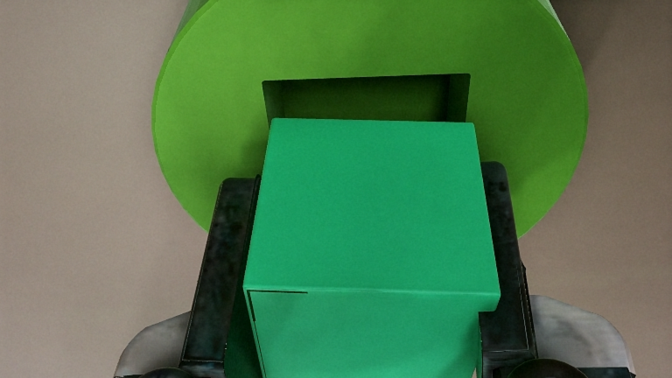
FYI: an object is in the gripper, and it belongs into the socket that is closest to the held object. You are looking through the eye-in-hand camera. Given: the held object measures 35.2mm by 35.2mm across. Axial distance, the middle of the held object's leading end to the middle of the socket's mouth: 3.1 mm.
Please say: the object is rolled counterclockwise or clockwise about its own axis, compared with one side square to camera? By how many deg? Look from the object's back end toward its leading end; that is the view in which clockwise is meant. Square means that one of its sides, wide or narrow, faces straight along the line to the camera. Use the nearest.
Clockwise, 1 degree
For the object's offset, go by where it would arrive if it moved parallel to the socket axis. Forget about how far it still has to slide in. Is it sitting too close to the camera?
No
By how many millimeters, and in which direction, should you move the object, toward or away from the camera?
5 mm toward the camera
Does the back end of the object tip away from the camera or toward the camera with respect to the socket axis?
Away
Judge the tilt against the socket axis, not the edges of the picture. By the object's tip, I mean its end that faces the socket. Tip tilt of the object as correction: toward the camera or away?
As correction, the tip should be tilted 5° away from the camera.
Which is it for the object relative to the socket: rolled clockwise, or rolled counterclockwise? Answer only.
Clockwise
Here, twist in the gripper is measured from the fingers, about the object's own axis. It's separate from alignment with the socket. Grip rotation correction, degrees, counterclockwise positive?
+9°
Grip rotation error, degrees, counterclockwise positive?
-9°
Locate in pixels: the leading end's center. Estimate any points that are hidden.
(369, 186)
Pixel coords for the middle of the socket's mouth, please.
(367, 157)
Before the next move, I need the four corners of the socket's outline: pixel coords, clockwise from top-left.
(261, 80), (470, 73), (454, 220), (284, 224)
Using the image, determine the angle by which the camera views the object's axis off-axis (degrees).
48 degrees
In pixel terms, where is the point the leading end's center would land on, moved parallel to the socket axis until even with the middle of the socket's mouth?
(368, 176)
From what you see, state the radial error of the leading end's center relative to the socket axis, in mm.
5 mm
